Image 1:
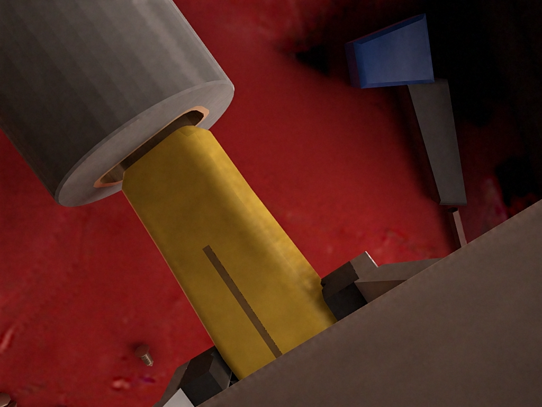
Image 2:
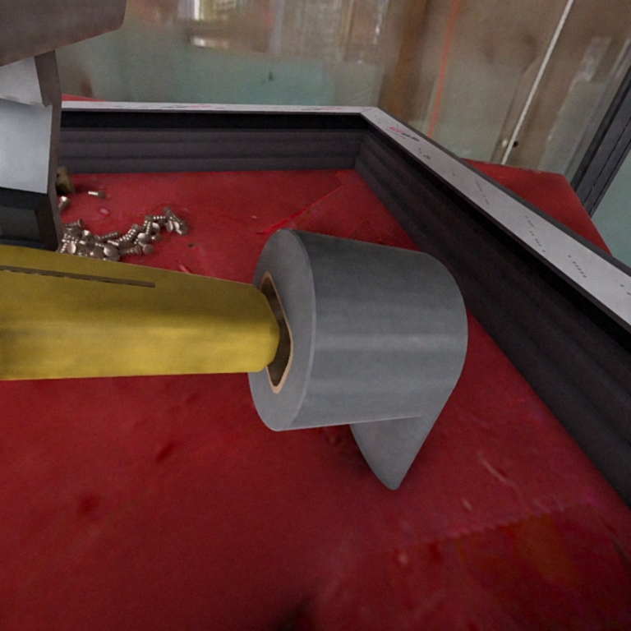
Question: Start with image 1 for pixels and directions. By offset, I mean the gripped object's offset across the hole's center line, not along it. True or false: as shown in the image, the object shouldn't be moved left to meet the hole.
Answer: False

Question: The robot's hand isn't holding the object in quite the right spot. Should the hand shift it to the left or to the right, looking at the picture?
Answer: It should shift it to the left.

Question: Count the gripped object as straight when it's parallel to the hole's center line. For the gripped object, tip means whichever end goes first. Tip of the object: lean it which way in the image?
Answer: Left

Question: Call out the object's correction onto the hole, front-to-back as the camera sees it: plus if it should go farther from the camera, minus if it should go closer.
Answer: +2.3 mm

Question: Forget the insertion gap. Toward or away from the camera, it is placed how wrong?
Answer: Too much toward the camera
